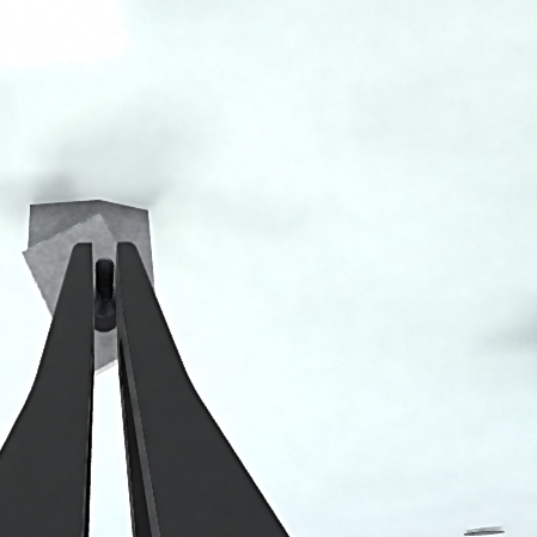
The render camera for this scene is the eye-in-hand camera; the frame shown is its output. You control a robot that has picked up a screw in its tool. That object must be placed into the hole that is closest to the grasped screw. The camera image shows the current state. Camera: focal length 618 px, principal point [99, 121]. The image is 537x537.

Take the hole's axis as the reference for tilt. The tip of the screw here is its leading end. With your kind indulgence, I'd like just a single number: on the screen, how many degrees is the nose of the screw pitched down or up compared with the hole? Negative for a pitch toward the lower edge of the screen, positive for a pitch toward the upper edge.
-11.0°

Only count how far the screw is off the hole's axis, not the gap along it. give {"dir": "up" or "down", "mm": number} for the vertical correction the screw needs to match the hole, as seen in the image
{"dir": "up", "mm": 3.0}

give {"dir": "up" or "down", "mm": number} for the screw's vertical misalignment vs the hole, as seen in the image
{"dir": "down", "mm": 3.0}

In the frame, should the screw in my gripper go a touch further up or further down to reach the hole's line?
up
